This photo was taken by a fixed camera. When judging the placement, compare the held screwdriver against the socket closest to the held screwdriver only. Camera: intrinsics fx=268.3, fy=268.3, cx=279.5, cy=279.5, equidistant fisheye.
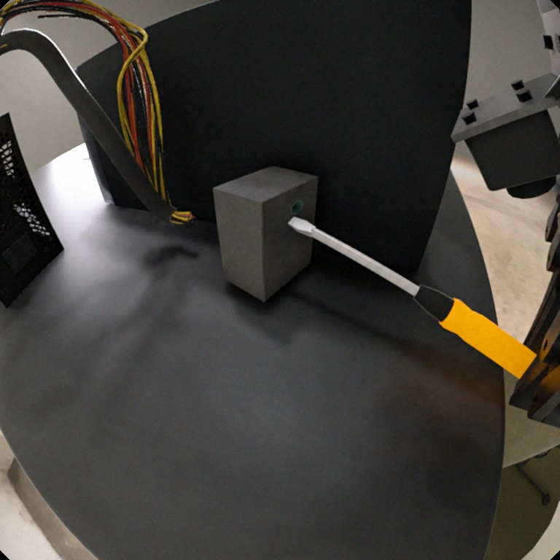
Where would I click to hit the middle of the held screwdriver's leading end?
(290,220)

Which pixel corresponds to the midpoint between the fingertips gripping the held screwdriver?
(536,374)

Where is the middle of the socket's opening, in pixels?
(296,207)

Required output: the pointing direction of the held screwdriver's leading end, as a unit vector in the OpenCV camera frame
[-0.80, -0.50, 0.32]

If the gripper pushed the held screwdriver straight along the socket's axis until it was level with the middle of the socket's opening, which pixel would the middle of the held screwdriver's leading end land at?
(290,220)

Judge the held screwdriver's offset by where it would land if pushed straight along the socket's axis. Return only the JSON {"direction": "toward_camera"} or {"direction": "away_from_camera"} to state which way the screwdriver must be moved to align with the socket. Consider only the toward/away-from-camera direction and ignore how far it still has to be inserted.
{"direction": "away_from_camera"}

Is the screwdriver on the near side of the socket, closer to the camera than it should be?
Yes

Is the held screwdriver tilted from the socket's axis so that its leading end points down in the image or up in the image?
Up

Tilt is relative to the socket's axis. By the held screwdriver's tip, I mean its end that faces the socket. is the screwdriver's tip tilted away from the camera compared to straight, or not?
no

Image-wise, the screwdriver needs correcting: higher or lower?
Higher

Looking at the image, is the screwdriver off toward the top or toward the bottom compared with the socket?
It's off toward the bottom of the image.

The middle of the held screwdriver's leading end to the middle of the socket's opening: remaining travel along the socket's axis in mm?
0.6 mm

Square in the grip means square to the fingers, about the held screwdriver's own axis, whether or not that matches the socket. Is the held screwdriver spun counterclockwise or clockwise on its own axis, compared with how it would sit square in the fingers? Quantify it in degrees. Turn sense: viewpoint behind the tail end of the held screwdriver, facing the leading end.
Hard to tell from this view: somewhere between 18 degrees clockwise and 16 degrees counterclockwise. I'd look again from closer, or from another side.

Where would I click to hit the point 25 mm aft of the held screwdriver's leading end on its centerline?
(332,242)

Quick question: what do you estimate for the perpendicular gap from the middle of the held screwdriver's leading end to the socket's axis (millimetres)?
7.9
